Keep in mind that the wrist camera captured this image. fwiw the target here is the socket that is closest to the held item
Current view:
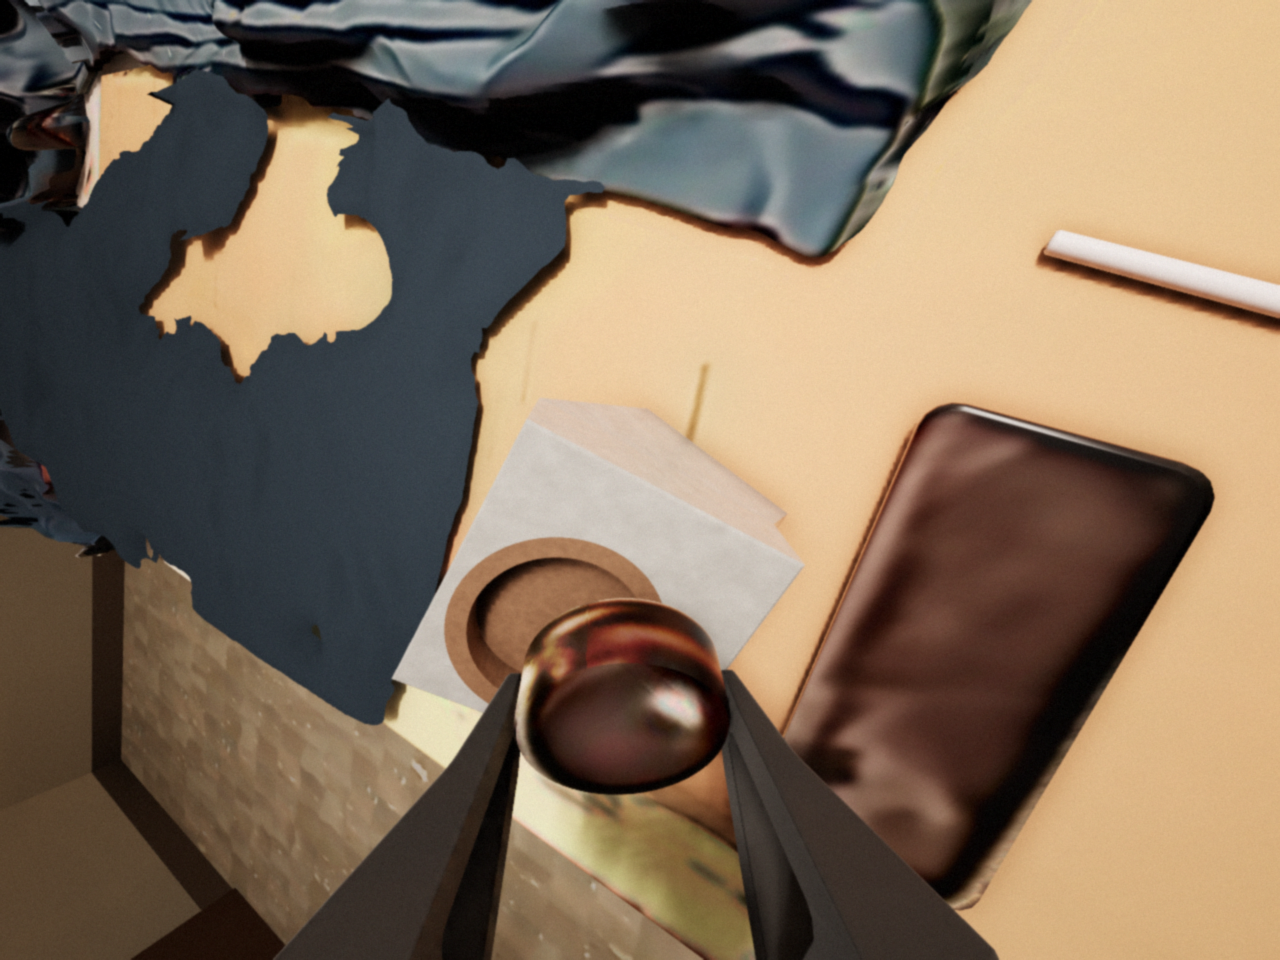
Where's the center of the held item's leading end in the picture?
(621, 668)
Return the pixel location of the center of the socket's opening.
(557, 636)
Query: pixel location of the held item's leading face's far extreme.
(617, 728)
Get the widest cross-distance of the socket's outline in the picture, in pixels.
179 px
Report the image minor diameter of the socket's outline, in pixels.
148 px
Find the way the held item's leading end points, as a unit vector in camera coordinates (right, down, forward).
[-0.05, -0.50, 0.87]
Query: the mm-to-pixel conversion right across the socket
3.3
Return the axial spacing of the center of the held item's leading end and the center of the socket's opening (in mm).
16.3 mm
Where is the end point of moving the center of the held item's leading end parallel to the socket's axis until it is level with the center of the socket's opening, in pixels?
(619, 632)
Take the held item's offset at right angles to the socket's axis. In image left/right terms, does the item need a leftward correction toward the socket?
Yes
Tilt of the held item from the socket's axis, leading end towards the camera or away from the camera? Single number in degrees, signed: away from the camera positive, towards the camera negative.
-10
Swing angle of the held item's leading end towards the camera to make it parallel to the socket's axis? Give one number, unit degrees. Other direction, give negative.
-10
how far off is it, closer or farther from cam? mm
closer, 1.5 mm
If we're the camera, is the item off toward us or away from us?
toward us
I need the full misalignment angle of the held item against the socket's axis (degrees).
10°
